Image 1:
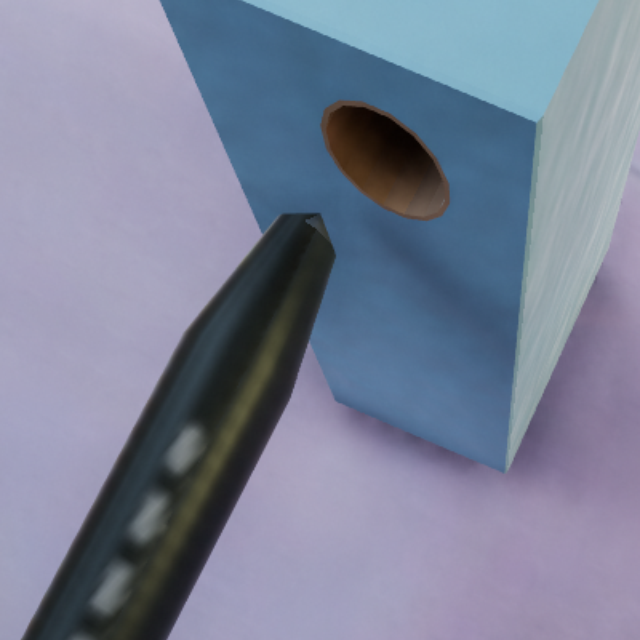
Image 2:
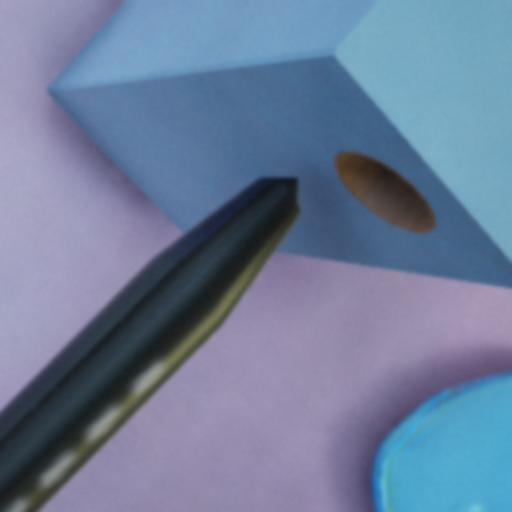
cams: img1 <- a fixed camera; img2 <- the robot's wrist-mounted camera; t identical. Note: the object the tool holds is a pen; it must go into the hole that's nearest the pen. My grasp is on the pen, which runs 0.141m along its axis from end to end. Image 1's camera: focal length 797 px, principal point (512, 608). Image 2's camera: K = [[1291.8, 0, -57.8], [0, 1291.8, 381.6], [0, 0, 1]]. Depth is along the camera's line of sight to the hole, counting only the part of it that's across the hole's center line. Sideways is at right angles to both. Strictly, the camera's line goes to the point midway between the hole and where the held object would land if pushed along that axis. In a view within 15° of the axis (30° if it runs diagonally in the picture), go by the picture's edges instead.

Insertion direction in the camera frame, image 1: [0.40, -0.91, 0.16]
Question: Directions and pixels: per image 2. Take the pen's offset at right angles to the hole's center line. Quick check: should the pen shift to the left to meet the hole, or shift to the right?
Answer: It should shift to the right.
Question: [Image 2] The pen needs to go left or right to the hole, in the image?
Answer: Right
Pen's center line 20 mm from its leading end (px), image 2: (165, 311)
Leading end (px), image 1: (320, 212)
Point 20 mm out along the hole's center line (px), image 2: (256, 335)
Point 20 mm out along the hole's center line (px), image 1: (288, 356)
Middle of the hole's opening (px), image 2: (383, 192)
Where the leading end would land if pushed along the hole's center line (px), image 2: (320, 152)
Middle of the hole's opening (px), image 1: (386, 165)
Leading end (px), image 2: (297, 177)
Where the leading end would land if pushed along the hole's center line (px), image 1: (336, 181)
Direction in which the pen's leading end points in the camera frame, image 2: [0.70, -0.71, -0.01]
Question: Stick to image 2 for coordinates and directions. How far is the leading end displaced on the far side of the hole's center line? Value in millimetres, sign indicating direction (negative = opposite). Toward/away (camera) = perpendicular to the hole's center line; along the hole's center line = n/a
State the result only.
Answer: 2.5
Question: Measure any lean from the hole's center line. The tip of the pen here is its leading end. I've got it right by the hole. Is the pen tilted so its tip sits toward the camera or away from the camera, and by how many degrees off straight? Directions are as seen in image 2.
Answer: Tip toward the camera, 2°
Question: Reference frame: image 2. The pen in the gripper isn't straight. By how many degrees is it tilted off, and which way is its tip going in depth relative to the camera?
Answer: 2°, tip toward the camera
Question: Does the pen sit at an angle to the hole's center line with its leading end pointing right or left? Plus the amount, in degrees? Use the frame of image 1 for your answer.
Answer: 0°
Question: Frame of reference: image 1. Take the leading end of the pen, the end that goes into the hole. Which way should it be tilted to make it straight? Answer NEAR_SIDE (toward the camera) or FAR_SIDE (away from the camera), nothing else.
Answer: FAR_SIDE
